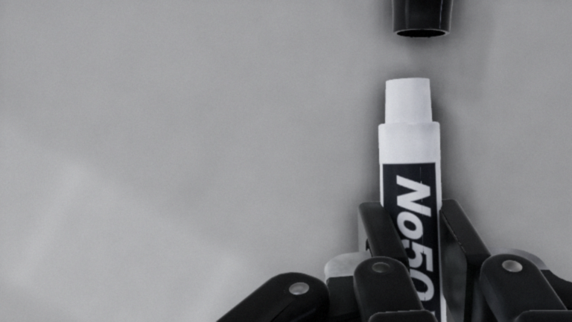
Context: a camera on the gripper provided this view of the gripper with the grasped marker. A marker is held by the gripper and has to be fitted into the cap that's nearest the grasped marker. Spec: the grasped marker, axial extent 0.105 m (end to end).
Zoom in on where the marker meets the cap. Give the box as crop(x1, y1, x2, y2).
crop(270, 0, 540, 270)
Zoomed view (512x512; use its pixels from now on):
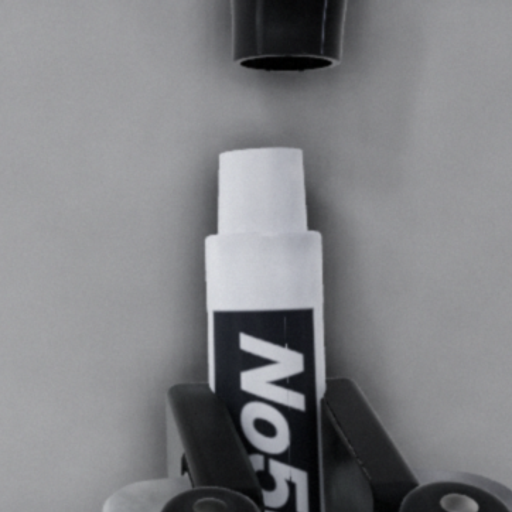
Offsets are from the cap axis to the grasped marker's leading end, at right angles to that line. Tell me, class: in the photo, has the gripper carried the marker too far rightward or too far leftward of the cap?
It has carried it too far leftward.
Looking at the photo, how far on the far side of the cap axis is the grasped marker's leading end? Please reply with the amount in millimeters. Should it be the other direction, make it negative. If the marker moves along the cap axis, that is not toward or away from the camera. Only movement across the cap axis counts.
0.1
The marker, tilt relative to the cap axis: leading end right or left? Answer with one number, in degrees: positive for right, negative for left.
-4
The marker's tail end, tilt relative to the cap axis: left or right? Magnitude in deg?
4 degrees right
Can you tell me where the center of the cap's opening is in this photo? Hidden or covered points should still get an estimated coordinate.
(285, 63)
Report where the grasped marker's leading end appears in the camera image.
(260, 152)
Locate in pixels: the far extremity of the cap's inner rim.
(285, 70)
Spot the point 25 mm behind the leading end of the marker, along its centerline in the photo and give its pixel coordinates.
(265, 321)
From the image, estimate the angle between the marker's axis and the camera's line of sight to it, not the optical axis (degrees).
84
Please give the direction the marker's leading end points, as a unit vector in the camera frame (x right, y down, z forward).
[-0.03, -1.00, -0.02]
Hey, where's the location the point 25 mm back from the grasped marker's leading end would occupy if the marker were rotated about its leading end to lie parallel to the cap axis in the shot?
(253, 320)
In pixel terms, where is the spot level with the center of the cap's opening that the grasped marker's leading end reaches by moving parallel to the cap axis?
(263, 63)
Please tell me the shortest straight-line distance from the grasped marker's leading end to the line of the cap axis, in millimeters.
3.1
